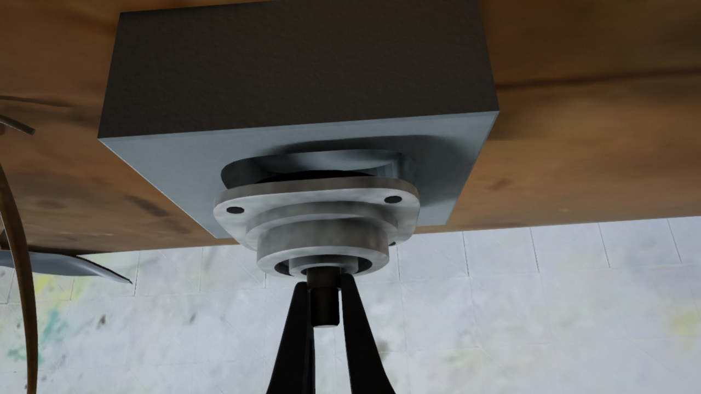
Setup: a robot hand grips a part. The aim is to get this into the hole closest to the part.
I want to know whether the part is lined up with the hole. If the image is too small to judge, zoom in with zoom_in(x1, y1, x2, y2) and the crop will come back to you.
zoom_in(150, 20, 500, 370)
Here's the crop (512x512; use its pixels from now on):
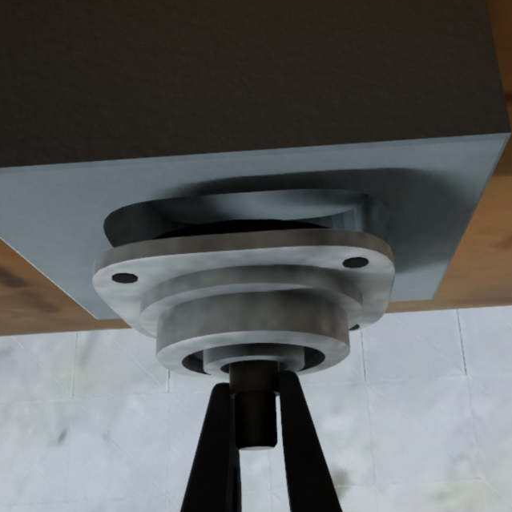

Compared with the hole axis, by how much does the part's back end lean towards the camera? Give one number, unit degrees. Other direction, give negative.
+0.6

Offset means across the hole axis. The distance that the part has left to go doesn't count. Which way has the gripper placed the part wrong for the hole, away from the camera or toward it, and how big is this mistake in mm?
Toward the camera, 7.6 mm.

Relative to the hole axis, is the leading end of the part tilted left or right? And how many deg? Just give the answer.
0.2° left

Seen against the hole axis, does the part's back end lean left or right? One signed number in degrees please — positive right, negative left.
+0.2
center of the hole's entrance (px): (254,253)
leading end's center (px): (251,272)
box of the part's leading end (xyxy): [124, 219, 375, 310]
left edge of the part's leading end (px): (126,276)
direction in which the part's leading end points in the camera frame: [-0.05, -0.93, 0.38]
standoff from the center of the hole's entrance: 7.5 mm
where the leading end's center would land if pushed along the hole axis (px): (250,239)
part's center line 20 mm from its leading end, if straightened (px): (253,367)
